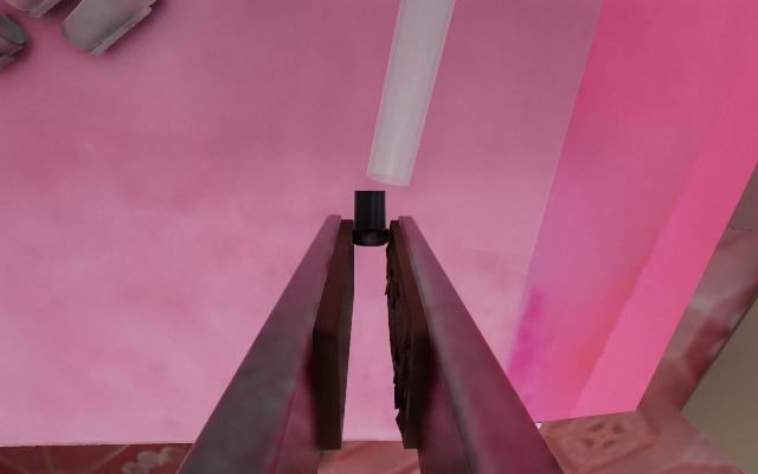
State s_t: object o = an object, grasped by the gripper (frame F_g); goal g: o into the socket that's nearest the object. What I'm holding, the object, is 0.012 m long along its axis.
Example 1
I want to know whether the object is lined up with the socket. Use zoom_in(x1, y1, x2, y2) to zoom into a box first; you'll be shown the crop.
zoom_in(320, 150, 440, 270)
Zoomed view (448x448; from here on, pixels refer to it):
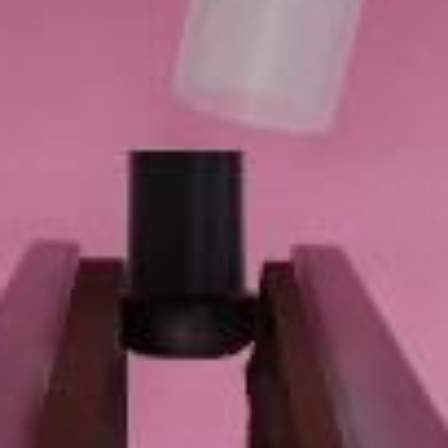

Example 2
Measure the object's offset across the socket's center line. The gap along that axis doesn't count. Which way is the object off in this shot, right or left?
It's off to the left.

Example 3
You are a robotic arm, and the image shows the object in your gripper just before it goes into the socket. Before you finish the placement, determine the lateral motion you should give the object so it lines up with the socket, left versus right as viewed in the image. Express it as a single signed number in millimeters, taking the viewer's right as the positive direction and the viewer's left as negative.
+3 mm

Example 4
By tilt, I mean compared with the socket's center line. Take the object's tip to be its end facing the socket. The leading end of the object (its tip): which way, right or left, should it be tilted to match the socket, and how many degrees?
Right, 12°

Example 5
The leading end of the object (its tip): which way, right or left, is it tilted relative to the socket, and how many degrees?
Left, 12°

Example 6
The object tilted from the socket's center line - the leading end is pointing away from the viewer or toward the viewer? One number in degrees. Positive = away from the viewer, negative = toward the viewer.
14

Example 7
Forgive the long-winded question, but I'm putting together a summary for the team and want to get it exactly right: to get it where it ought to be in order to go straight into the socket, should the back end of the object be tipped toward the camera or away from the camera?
Away
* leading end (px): [185, 150]
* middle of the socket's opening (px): [252, 106]
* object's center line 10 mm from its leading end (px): [186, 317]
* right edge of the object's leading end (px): [245, 150]
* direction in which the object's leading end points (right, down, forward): [0.00, -0.99, -0.15]
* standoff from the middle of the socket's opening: 3 mm
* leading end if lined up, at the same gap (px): [240, 160]
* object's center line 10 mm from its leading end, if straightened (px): [154, 303]
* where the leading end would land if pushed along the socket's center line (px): [196, 96]
